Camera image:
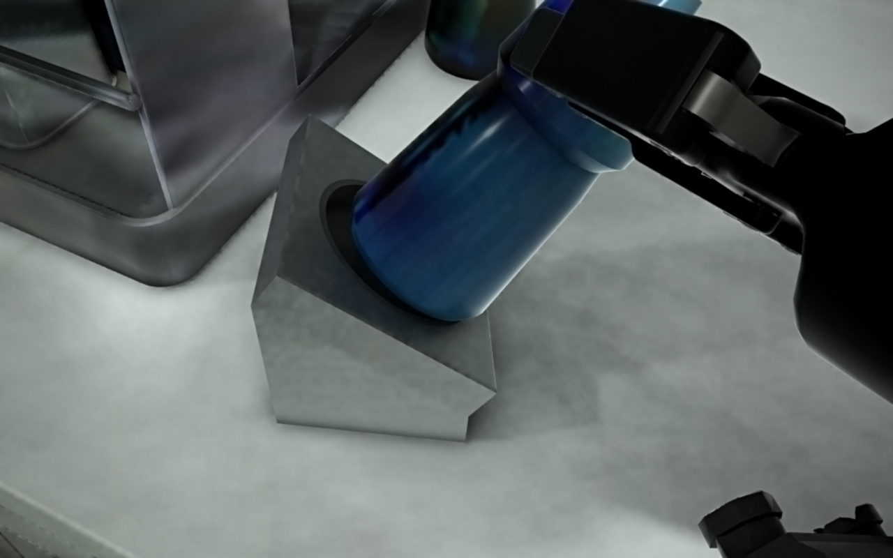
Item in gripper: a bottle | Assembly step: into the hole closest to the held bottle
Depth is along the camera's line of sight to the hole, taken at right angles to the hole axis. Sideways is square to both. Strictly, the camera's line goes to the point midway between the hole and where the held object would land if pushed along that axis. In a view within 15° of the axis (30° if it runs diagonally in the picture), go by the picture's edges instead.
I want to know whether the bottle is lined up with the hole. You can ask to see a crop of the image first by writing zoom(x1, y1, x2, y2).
zoom(210, 80, 580, 450)
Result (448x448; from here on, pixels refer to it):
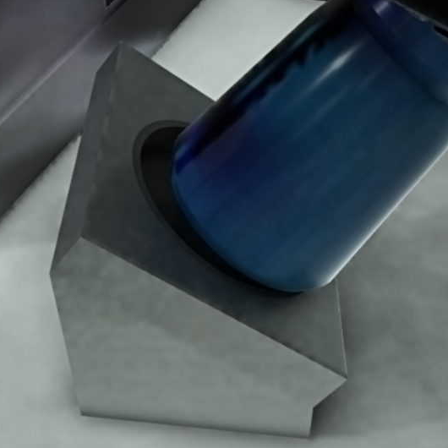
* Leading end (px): (249, 214)
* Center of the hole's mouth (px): (229, 205)
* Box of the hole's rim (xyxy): [140, 126, 309, 290]
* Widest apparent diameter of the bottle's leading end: 195 px
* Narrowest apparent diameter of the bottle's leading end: 94 px
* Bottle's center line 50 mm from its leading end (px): (343, 118)
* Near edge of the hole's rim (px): (187, 246)
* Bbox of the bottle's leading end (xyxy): [168, 141, 322, 293]
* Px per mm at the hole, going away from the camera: 1.4
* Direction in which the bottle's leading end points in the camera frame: [-0.63, 0.61, 0.47]
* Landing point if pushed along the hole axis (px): (245, 218)
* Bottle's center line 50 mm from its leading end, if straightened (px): (343, 118)
